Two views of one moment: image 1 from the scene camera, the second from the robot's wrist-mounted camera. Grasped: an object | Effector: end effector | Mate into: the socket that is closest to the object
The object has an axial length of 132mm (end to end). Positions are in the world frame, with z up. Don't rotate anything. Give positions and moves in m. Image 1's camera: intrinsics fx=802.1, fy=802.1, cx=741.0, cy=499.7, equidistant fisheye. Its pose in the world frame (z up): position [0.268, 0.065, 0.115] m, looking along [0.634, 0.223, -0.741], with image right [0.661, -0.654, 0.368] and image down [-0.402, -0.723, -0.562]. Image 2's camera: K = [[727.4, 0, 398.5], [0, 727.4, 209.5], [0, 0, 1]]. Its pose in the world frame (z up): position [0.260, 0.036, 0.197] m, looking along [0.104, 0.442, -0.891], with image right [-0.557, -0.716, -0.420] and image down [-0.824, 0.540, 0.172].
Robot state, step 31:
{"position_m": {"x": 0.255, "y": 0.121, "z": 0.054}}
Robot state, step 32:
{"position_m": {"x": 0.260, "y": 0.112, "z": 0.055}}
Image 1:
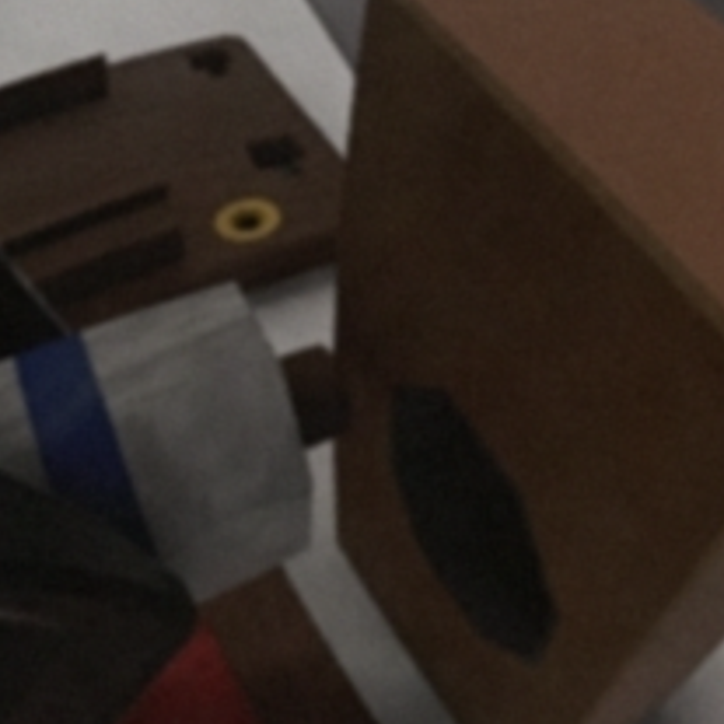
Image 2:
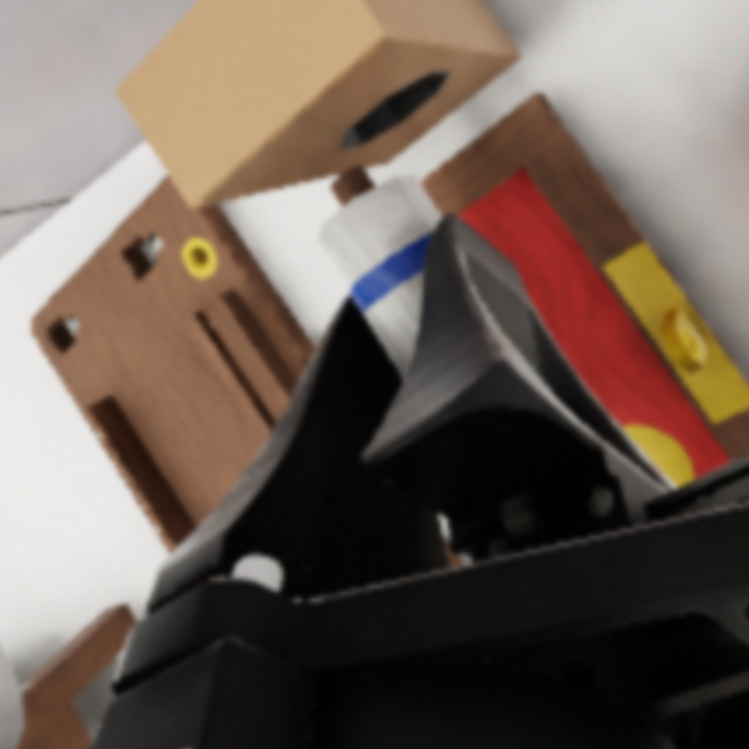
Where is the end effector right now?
{"x": 0.260, "y": 0.112, "z": 0.055}
